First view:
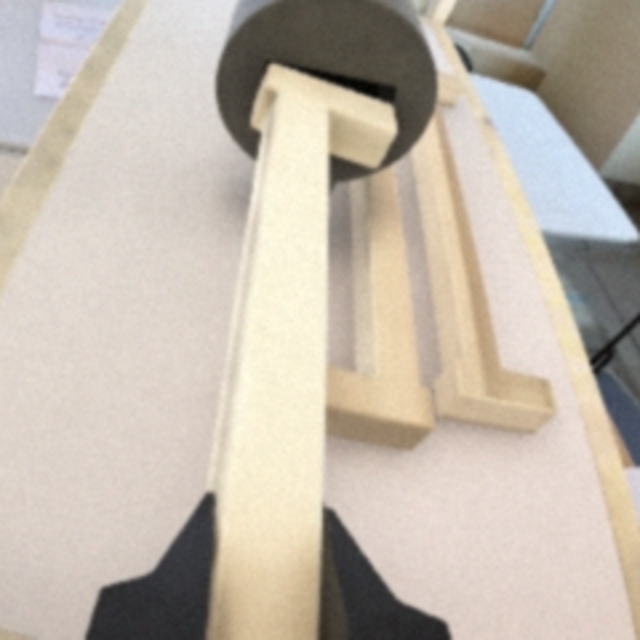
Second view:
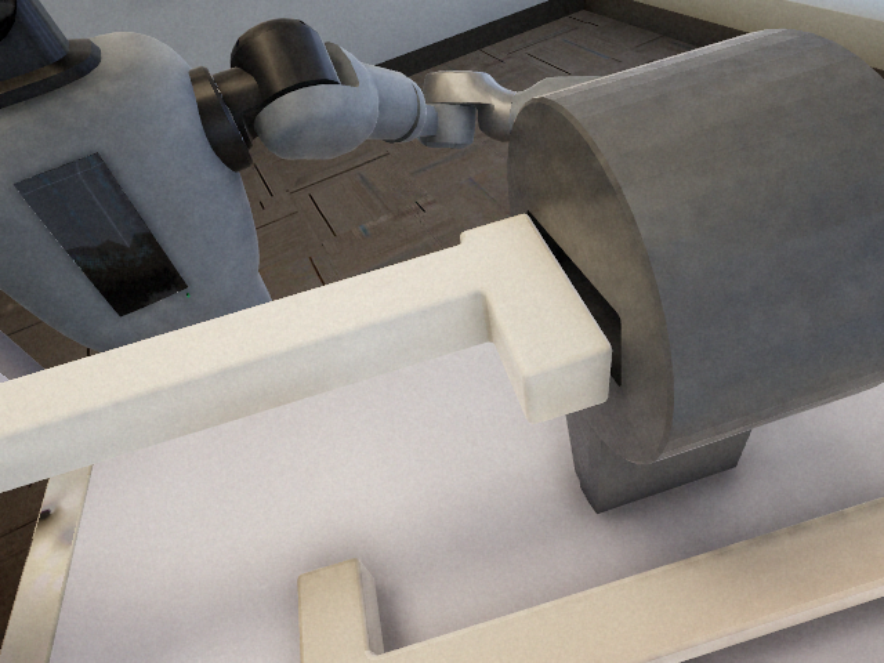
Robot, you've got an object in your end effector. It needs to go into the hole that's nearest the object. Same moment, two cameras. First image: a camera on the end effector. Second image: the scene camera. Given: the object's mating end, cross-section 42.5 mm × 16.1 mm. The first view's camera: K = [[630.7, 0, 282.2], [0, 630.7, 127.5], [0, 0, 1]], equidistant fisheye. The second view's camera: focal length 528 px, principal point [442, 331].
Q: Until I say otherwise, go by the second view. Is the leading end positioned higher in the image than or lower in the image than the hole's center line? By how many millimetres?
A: Lower, 1.8 mm
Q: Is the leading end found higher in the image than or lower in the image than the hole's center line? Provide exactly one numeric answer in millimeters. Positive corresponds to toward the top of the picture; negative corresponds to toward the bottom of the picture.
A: -1.8
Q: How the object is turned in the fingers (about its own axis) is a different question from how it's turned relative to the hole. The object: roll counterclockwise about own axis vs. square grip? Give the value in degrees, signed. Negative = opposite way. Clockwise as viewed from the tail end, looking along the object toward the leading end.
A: -10.8
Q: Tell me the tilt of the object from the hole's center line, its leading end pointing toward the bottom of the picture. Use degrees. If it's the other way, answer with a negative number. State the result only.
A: 0.6
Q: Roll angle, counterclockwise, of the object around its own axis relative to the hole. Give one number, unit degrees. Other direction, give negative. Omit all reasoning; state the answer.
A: -8.3
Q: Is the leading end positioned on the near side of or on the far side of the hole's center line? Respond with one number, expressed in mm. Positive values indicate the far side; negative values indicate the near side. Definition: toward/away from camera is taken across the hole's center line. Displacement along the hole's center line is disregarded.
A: 1.8
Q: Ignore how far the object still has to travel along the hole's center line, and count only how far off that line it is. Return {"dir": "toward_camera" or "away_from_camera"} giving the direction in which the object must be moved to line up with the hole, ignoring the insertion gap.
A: {"dir": "toward_camera"}
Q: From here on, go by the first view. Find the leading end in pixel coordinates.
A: [324, 103]
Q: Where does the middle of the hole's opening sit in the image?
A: [326, 95]
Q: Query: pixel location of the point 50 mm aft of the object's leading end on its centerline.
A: [321, 203]
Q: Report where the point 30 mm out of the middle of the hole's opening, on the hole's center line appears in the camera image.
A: [328, 149]
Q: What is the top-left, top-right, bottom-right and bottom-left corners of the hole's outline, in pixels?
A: [265, 59], [398, 87], [384, 129], [256, 104]
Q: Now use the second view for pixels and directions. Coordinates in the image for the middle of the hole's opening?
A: [568, 288]
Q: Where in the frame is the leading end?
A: [565, 298]
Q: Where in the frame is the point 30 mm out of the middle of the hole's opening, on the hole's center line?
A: [425, 334]
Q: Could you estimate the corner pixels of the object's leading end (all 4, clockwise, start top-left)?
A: [527, 210], [616, 348], [610, 402], [531, 264]
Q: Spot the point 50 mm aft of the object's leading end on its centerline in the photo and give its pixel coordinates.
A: [328, 371]
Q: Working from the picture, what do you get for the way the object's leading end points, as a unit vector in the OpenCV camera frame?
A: [0.96, -0.29, 0.03]
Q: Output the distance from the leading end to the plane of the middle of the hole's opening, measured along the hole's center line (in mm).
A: 0.7 mm
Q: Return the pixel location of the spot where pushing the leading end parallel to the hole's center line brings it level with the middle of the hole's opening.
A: [568, 297]
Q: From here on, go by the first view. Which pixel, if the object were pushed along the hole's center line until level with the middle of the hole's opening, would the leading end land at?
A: [324, 101]
